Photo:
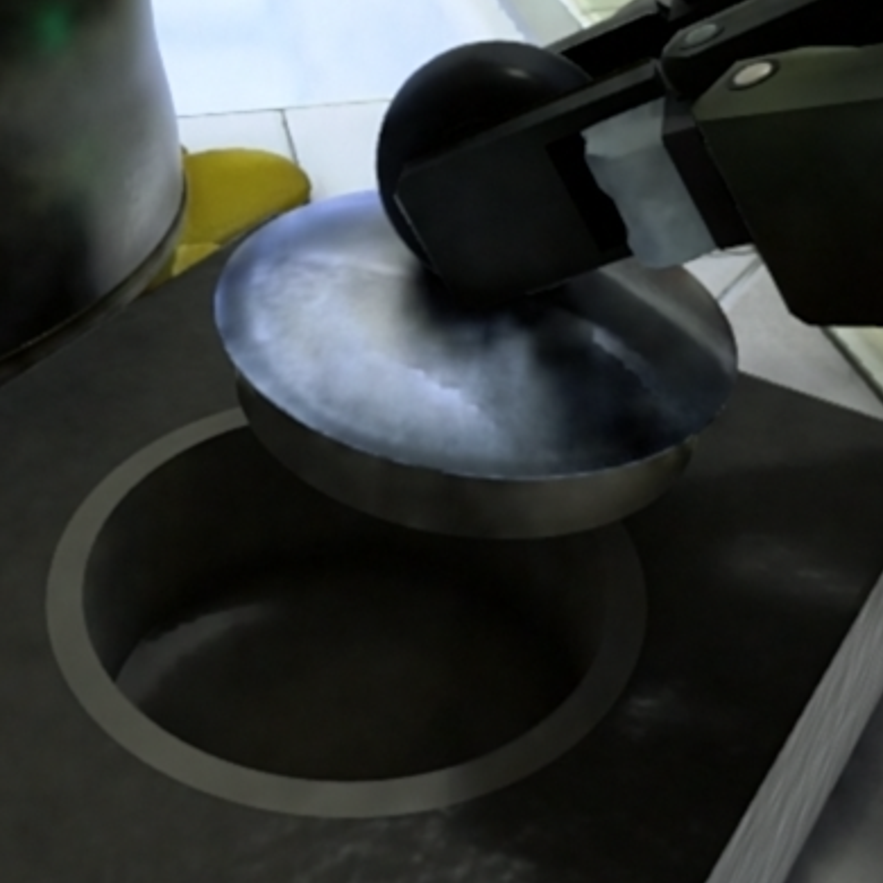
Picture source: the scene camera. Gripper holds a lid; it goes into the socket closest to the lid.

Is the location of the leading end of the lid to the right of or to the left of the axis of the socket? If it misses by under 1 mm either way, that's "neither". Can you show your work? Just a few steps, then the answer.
Bottom at [463, 381], socket at [343, 567]
Gap along the axis ≈ 20.9 mm
Pushed straight in, it lands at [460, 493]
Its miss has a component of 116.0 px to the right
Scale that way ≈ 6.67 px/mm
Offset = 116.0 / 6.67 = 17.4 mm
Final answer: right
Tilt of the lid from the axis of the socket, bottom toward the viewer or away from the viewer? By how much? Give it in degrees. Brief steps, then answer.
If it were straight, the lid would be seen about 55° from end-on
It's seen about 55° from end-on
Its rear end leans 55 - 55 = 0°
Final answer: 0°
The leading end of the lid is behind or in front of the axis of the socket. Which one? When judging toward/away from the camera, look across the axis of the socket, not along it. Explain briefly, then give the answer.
Bottom at [463, 381], socket at [343, 567]
Gap along the axis ≈ 20.9 mm
Pushed straight in, it lands at [460, 493]
Its miss has a component of 77.1 px away from the viewer
Scale that way ≈ 4.46 px/mm
Offset = 77.1 / 4.46 = 17.3 mm
Final answer: behind
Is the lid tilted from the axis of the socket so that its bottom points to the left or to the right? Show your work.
Bottom at [463, 381]
50 mm back along its center line: [503, 73]
If it were straight, that would be at [472, 71]
The difference has a component of 30.3 px to the right
At about 7.58 px/mm, that's 30.3 / 7.58 = 4.0 mm
Its rear end leans asin(4.0 / 50) = 5° that way, so its bottom points to the left
Final answer: left
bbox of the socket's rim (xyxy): [81, 411, 609, 780]
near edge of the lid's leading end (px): [471, 537]
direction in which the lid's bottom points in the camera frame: [-0.05, 0.89, 0.46]
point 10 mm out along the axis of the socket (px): [342, 513]
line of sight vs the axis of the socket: 48°
